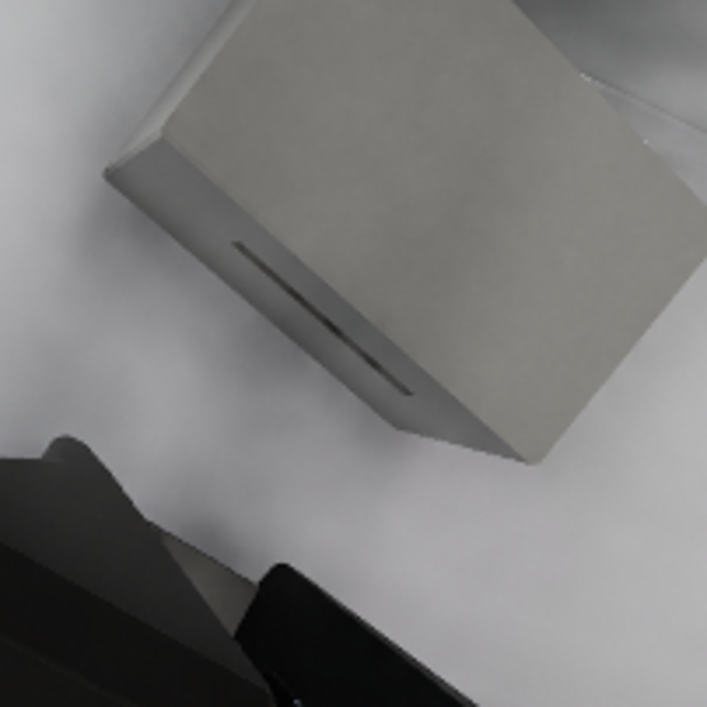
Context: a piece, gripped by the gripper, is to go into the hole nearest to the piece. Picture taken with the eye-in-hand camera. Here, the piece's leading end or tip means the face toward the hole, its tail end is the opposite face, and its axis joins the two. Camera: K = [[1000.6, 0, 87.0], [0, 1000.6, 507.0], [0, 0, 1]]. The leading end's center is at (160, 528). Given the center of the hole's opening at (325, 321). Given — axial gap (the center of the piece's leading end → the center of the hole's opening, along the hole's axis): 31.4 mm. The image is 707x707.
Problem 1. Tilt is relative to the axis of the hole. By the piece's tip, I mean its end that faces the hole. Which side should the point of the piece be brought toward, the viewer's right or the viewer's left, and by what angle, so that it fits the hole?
The viewer's right, 8°
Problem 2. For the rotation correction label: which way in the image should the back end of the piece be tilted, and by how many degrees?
Left, 8°
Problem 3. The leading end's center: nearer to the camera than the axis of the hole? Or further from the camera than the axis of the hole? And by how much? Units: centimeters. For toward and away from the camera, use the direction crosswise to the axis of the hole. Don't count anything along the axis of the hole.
0.3 cm nearer
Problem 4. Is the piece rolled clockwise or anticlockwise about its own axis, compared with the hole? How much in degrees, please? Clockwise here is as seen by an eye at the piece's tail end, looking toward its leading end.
12° anticlockwise
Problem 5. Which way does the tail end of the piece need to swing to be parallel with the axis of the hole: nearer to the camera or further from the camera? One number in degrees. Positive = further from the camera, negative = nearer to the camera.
7
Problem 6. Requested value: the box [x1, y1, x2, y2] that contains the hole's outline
[230, 241, 416, 396]
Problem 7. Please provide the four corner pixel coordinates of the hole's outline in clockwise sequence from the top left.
(230, 243), (239, 241), (416, 396), (403, 394)
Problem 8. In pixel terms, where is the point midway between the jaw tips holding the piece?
(151, 544)
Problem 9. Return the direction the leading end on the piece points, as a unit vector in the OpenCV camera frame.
[0.50, -0.86, 0.07]
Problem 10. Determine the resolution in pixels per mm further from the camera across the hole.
1.9
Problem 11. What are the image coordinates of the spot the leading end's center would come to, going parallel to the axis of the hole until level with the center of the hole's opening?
(326, 316)
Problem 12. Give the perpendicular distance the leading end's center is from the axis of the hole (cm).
0.3
